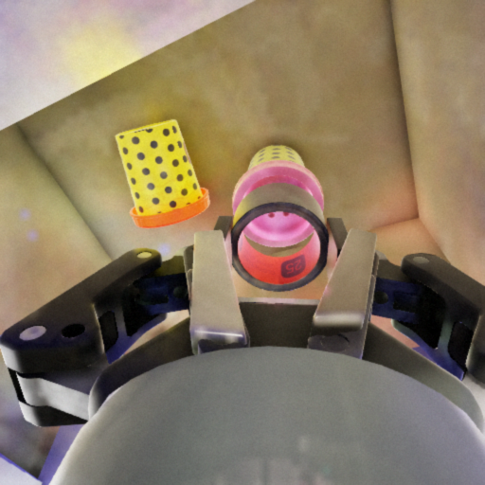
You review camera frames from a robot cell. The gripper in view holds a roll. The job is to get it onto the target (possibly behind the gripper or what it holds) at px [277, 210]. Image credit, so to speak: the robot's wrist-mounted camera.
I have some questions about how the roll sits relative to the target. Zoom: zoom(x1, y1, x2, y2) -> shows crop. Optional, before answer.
zoom(170, 90, 350, 270)
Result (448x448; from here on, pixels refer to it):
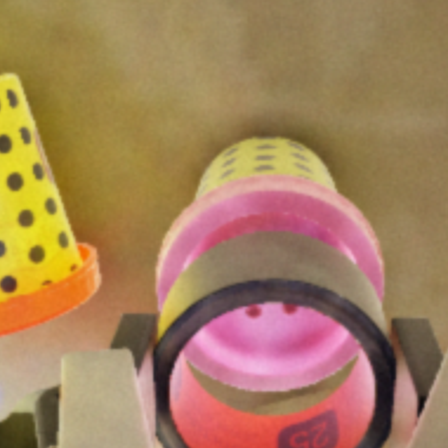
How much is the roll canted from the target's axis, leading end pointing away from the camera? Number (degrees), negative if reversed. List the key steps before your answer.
Leading end at (270, 337)
20 mm back along its center line: (271, 382)
If it were straight, that would be at (272, 391)
The difference has a component of 8.3 px nearer to the camera
At about 4.49 px/mm, that's 8.3 / 4.49 = 1.8 mm
Its rear end leans asin(1.8 / 20) = 5° that way, so its leading end points further from the camera
Final answer: 5
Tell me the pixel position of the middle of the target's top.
(269, 299)
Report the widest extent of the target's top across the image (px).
227 px
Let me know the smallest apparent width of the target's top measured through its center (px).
199 px
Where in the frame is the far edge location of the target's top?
(273, 393)
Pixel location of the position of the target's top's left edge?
(157, 304)
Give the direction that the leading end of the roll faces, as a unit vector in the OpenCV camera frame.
[0.08, -0.46, 0.88]
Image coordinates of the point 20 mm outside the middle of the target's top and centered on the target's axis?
(271, 346)
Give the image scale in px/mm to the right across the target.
4.6
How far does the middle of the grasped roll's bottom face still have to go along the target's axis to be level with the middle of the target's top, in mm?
17.7 mm
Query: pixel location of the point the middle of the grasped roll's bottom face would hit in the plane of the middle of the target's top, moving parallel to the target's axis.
(269, 296)
